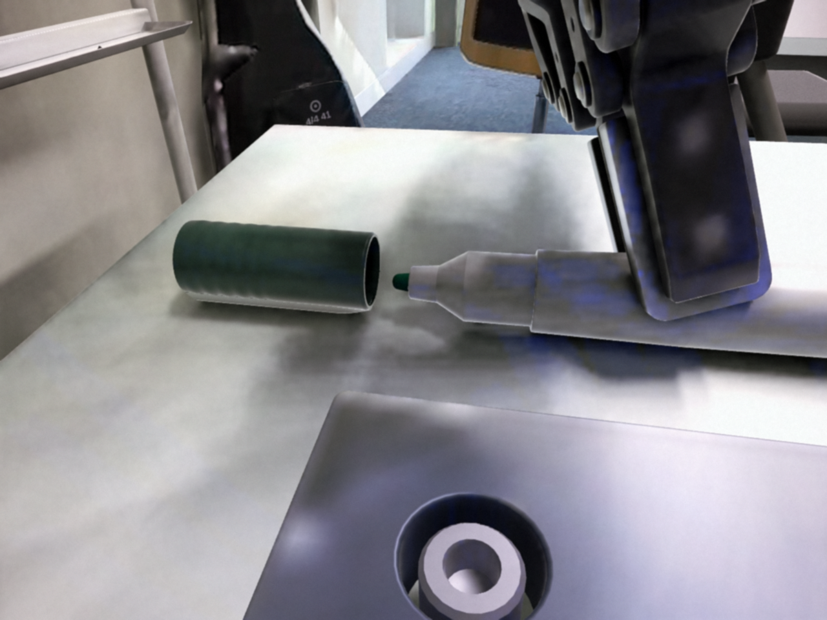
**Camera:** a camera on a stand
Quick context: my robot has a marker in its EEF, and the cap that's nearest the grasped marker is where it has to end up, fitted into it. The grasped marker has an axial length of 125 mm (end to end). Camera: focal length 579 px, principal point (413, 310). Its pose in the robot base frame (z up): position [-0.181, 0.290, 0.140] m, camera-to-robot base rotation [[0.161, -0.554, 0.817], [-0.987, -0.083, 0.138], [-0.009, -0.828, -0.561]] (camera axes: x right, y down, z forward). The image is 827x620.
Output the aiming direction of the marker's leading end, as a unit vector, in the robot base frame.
[0.01, 1.00, -0.02]
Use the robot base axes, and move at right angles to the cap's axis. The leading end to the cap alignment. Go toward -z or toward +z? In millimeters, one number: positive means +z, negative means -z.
2
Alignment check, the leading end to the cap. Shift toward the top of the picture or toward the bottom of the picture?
up
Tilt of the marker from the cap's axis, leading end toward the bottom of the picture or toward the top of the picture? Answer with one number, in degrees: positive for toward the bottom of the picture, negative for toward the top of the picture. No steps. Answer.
1
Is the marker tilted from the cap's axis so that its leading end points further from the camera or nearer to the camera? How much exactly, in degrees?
1° further
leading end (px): (392, 281)
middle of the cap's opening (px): (372, 271)
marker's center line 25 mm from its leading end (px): (508, 289)
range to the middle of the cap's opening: 12.7 cm
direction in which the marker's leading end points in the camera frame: [-0.98, -0.08, 0.16]
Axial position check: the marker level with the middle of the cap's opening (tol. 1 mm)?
no
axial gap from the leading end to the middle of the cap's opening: 5 mm
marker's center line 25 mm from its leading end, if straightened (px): (508, 290)
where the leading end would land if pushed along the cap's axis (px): (372, 279)
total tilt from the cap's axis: 2°
